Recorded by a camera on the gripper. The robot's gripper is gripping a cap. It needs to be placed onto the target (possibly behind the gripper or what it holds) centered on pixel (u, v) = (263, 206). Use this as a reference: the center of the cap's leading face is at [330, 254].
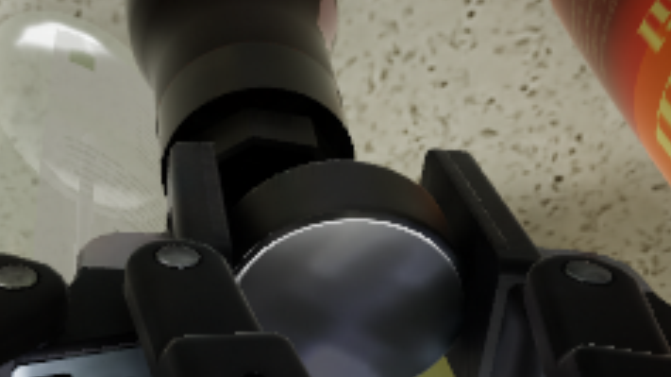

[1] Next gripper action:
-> Shift the cap 8.1 mm left and 5.5 mm away from the camera. Then guide it straight on.
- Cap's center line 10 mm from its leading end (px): [341, 300]
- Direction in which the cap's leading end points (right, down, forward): [0.06, -0.53, 0.85]
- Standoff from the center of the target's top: 21.5 mm
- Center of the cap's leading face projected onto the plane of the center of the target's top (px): [308, 168]
